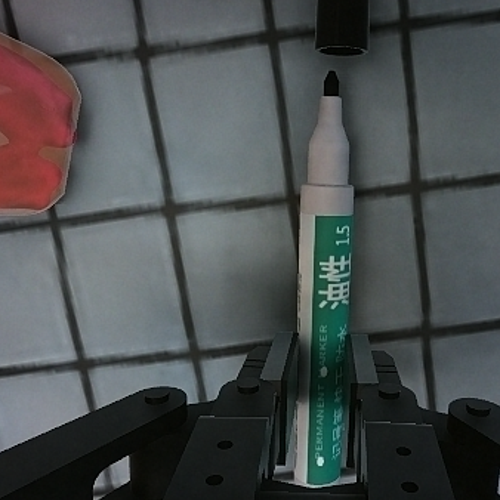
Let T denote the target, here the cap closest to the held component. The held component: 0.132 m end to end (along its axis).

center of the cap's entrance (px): [341, 51]
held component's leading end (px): [331, 70]
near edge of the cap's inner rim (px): [341, 47]
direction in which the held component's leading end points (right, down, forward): [0.04, -0.98, -0.18]
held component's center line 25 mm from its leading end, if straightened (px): [329, 162]
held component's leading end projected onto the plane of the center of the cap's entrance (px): [332, 49]

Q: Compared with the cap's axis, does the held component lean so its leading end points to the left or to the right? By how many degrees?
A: 1° right
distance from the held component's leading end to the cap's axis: 3.4 mm
